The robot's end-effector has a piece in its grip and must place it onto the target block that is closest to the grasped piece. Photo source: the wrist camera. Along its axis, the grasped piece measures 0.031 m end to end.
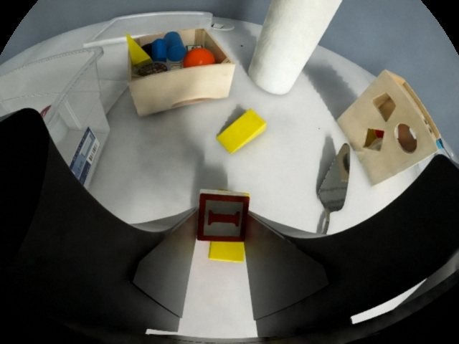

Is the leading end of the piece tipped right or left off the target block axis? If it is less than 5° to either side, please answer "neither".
neither
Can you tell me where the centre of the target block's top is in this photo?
(230, 225)
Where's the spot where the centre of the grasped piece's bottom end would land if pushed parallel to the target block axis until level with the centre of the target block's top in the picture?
(216, 211)
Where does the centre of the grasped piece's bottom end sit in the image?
(218, 209)
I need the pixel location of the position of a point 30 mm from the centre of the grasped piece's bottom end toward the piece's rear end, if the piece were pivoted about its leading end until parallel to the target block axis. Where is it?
(224, 200)
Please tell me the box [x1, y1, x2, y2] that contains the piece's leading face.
[197, 188, 239, 228]
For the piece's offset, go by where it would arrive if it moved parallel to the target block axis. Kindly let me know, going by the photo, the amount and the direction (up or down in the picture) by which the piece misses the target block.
Up, 10.8 mm
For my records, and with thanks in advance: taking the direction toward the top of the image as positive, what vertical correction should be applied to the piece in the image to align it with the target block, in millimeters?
-10.8 mm
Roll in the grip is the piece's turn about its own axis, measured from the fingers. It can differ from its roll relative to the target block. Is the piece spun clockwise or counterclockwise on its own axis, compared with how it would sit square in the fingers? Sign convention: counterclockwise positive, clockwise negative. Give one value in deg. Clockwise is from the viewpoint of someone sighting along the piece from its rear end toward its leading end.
-0.9
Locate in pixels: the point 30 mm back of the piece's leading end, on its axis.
(223, 220)
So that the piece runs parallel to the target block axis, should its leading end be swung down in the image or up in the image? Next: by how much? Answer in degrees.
down, 22.8°
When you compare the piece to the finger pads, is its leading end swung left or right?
left
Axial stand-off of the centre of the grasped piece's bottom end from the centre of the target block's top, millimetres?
Hard to tell from nearly end-on: probably 0 to 16 mm. A side view would help.
